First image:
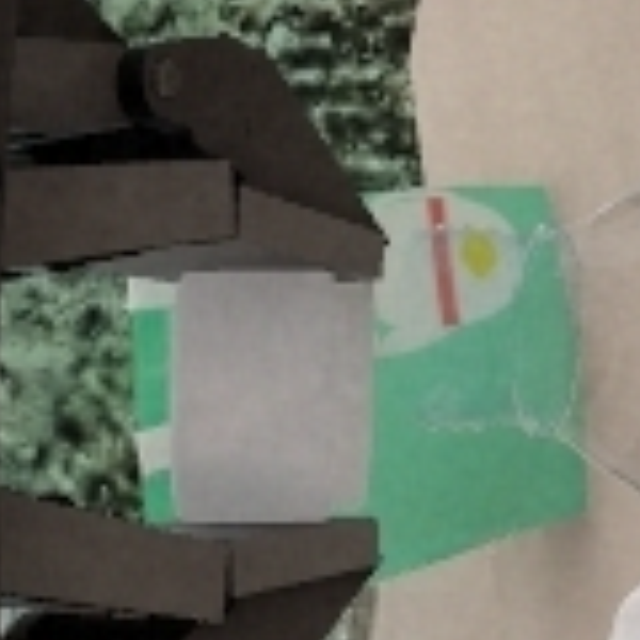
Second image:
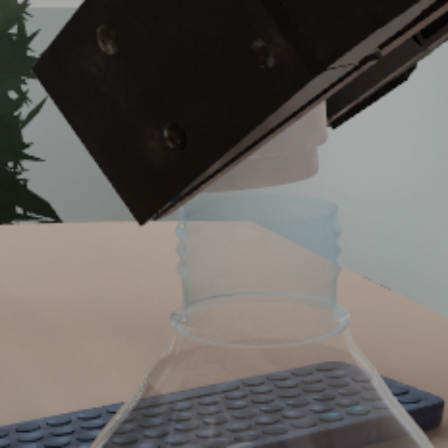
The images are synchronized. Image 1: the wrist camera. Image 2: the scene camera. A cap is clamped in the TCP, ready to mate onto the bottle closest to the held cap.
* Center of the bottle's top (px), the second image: [259, 220]
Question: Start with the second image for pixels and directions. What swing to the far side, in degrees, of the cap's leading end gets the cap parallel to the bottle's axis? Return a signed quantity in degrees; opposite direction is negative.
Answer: 1.3
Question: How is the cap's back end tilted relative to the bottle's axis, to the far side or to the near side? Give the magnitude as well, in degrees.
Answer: Far side, 1.3°
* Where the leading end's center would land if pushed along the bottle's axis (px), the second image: [223, 230]
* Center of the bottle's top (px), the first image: [426, 326]
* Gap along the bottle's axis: 7.9 mm
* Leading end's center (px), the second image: [222, 179]
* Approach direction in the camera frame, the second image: [0.01, 0.98, 0.21]
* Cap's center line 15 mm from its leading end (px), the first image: [247, 396]
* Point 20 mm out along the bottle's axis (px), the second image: [258, 94]
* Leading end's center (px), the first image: [361, 395]
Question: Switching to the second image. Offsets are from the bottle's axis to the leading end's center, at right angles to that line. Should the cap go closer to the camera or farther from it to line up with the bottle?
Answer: Farther
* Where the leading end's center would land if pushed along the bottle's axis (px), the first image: [420, 396]
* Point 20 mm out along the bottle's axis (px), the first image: [273, 323]
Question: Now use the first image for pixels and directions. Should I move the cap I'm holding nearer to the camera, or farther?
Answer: I should move it nearer.
